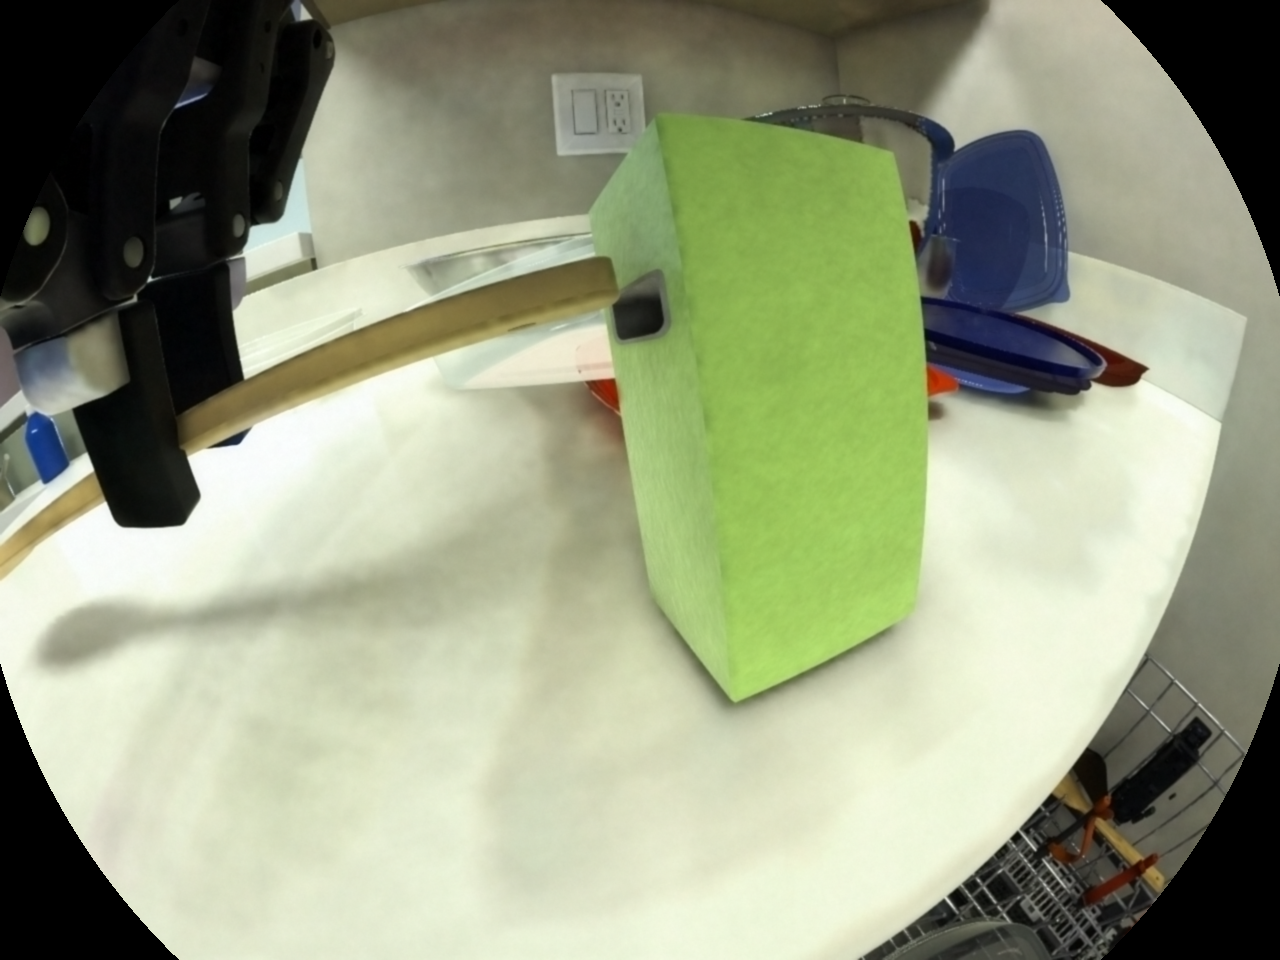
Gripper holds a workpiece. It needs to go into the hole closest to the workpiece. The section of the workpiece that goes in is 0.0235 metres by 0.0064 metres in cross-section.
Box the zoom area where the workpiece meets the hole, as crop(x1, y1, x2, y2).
crop(50, 60, 800, 810)
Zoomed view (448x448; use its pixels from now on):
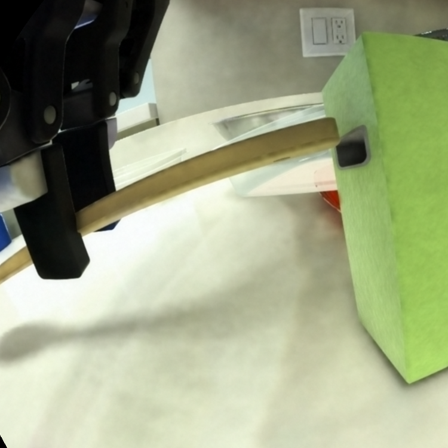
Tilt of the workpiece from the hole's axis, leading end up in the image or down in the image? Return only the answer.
up
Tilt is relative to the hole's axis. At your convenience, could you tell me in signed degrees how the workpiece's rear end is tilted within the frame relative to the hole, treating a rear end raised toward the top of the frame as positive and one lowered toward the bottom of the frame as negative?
-4°
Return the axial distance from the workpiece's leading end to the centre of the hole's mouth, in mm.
4.4 mm
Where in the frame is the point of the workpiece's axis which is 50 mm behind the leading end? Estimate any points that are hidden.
[158, 187]
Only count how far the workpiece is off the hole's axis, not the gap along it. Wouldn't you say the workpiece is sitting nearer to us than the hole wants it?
Yes
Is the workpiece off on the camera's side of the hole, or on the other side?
the camera's side
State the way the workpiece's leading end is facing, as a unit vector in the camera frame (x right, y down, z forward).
[0.95, -0.26, 0.14]
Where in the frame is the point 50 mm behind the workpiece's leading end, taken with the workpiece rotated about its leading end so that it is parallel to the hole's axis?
[147, 175]
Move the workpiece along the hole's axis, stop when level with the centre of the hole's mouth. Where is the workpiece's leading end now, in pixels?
[351, 132]
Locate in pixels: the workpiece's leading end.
[335, 133]
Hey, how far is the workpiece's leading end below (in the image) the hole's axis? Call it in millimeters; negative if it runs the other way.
-5.1
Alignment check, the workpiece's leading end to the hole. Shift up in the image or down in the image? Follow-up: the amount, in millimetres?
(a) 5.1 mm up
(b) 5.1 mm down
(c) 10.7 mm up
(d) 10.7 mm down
b
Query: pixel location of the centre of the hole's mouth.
[349, 151]
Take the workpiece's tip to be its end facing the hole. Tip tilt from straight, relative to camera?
6° toward the camera.
